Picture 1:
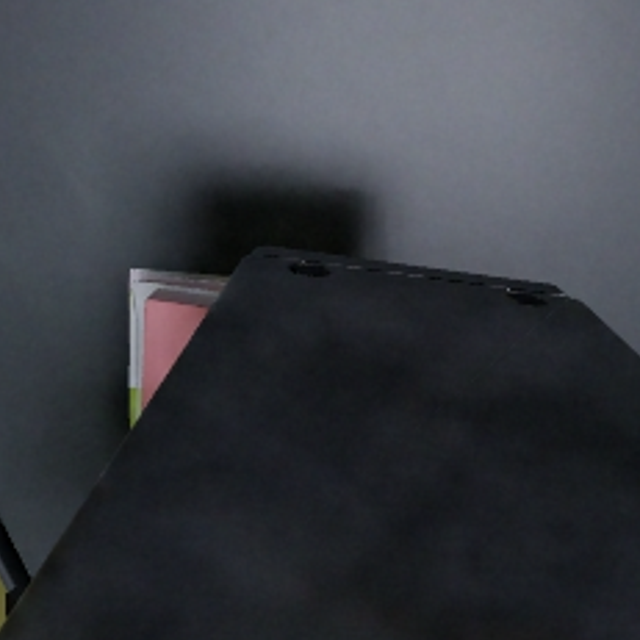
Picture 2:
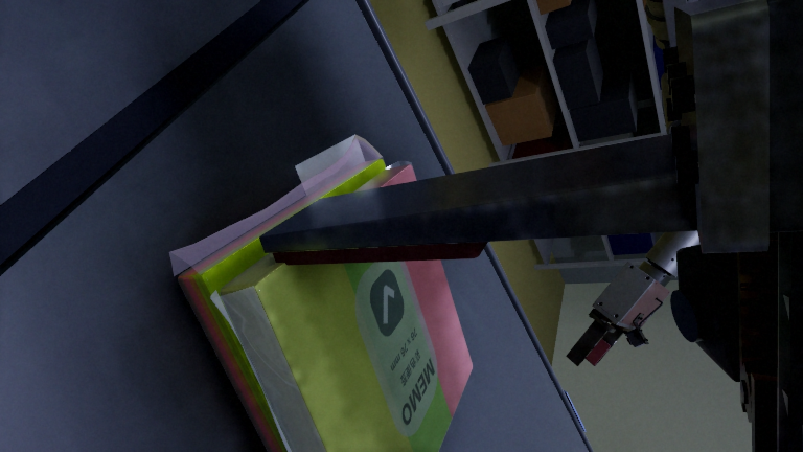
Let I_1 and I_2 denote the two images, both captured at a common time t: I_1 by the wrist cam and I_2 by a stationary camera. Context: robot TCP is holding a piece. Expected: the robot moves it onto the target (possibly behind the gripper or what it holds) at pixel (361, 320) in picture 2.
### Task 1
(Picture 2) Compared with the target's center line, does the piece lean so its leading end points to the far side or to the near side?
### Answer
near side
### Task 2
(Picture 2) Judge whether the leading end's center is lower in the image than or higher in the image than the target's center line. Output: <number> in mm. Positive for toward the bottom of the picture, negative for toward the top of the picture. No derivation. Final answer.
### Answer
6.1
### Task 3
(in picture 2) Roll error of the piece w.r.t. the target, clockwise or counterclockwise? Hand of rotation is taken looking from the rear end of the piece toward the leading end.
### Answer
clockwise
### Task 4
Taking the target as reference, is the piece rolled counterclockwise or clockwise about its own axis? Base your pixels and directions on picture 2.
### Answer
clockwise
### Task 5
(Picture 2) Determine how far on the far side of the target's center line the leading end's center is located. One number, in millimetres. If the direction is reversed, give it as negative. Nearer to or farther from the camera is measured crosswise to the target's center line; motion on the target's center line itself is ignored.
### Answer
-3.7
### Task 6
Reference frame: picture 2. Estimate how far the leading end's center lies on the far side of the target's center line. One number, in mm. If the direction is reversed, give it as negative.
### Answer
-3.7
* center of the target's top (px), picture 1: (260, 420)
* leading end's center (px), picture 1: (282, 426)
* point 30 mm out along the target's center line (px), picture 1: (252, 480)
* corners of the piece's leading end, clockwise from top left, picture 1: (133, 276), (459, 322), (412, 556), (128, 516)
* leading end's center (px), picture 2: (370, 342)
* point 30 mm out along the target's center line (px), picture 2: (450, 322)
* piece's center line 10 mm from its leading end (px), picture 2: (401, 342)
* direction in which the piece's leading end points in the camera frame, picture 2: [-0.88, 0.13, 0.46]
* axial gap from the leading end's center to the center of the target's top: 6.5 mm
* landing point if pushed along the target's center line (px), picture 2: (352, 342)
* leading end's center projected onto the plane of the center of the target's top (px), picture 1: (283, 414)
